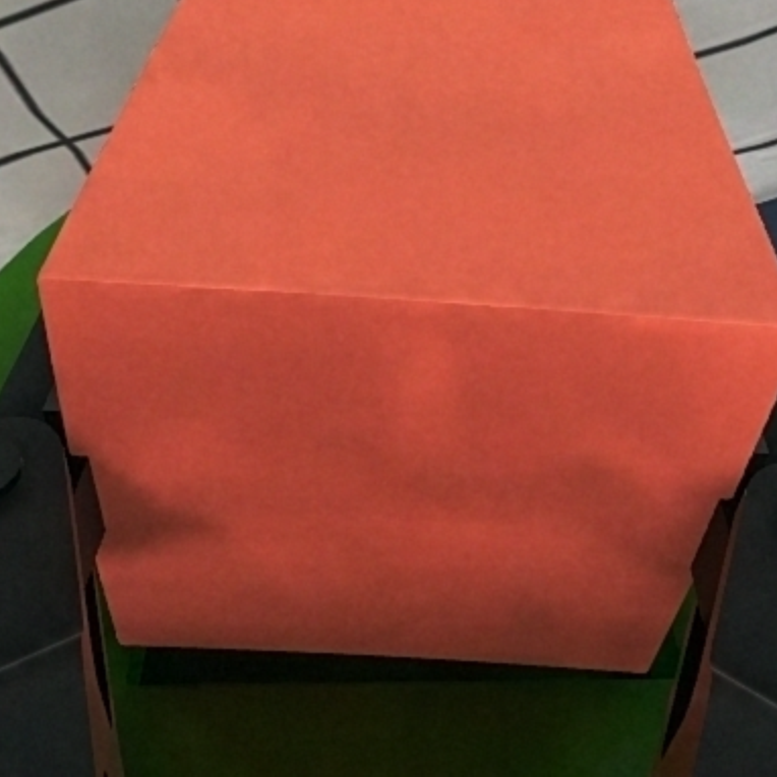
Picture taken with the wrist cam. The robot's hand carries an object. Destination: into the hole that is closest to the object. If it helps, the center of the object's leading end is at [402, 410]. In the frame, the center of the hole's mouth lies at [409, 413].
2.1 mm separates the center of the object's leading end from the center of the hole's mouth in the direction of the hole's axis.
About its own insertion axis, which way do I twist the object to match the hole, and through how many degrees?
Counterclockwise, through 4.4 degrees.
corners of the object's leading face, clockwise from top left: [239, 236], [584, 259], [650, 676], [117, 647]
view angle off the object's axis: 33.3°
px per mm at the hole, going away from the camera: 5.6
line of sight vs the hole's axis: 33.1°
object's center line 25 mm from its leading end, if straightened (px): [419, 310]
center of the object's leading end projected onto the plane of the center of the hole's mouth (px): [400, 418]
